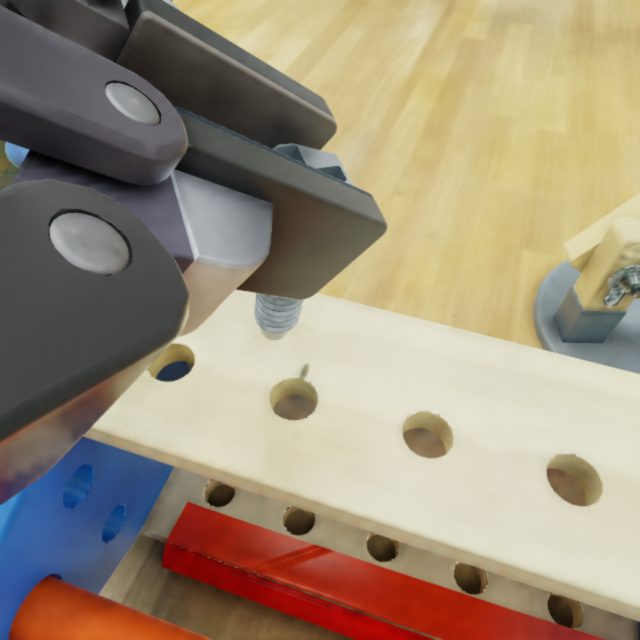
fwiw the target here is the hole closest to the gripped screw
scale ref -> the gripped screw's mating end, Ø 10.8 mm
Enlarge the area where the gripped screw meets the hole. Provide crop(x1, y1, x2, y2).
crop(160, 250, 400, 490)
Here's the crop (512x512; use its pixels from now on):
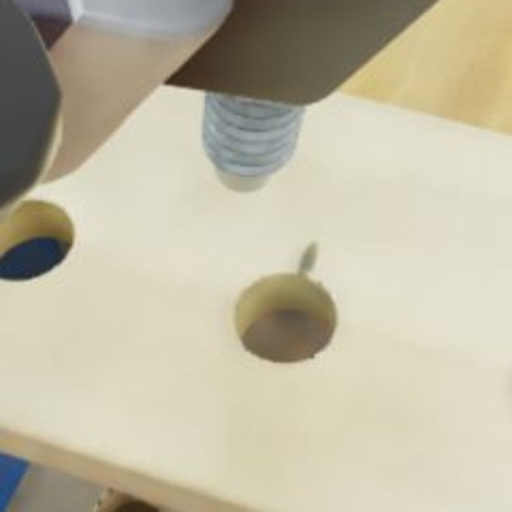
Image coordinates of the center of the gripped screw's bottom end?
(243, 168)
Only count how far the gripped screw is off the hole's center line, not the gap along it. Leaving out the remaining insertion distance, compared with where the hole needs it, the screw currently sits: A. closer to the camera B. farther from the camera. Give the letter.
B
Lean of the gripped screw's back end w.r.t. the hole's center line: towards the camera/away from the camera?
towards
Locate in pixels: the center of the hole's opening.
(285, 316)
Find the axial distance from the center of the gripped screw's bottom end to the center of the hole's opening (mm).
28 mm
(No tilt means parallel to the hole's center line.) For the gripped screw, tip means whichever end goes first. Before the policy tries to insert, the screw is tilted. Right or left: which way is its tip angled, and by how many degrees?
Left, 8 degrees
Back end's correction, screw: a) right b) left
b
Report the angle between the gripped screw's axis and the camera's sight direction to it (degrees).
30°
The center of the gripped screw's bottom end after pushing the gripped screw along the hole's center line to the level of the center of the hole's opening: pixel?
(253, 293)
